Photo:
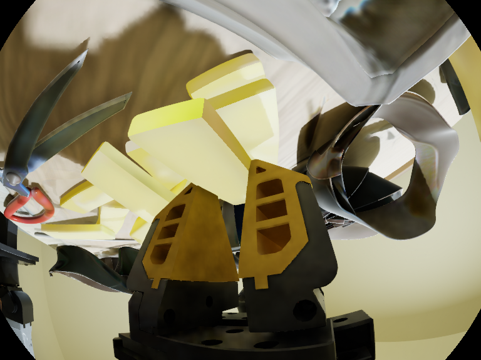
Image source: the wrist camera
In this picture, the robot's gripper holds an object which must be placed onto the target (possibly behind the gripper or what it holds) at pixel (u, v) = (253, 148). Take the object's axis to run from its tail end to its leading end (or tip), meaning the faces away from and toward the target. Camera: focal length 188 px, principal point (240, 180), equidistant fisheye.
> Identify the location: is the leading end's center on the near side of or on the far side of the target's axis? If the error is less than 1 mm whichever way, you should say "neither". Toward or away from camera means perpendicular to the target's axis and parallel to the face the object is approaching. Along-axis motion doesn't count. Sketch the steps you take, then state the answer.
Leading end at (221, 161), target at (253, 148)
Gap along the axis ≈ 7.3 mm
Pushed straight on, it lands at (218, 150)
Its miss has a component of 9.7 px to the near side
Scale that way ≈ 0.98 px/mm
Offset = 9.7 / 0.98 = 9.9 mm
Answer: near side

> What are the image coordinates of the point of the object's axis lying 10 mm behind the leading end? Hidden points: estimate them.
(223, 179)

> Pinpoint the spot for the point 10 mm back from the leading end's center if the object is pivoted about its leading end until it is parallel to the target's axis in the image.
(226, 178)

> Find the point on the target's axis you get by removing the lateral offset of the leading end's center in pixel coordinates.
(257, 158)
